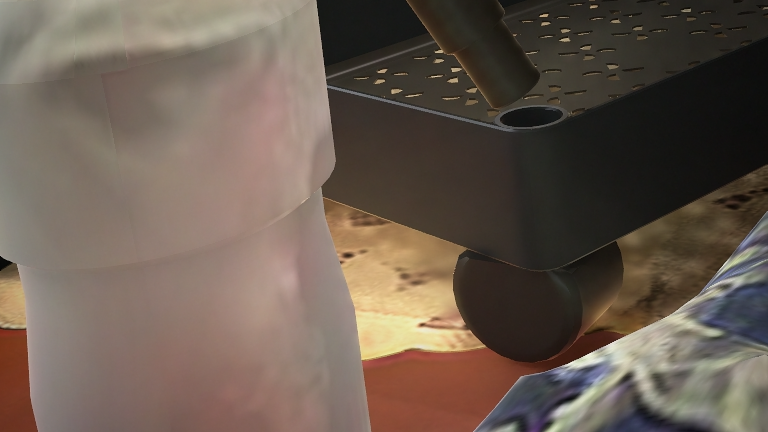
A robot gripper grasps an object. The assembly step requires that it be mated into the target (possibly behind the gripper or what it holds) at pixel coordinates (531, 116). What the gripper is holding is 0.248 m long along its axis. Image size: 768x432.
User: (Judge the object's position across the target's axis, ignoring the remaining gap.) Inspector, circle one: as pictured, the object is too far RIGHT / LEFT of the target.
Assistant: Left
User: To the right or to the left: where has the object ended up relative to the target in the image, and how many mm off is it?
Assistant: To the left, 2.7 mm
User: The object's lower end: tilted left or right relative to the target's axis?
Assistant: right
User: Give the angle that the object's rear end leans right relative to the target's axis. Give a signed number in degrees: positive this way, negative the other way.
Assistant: -29
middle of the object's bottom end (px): (517, 92)
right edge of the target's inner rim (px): (561, 113)
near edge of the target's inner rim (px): (532, 126)
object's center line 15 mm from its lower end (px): (480, 40)
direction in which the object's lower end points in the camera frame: [0.59, 0.76, 0.27]
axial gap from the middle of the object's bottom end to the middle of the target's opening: 6.3 mm
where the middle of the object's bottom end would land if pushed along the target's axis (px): (519, 117)
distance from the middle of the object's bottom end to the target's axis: 2.8 mm
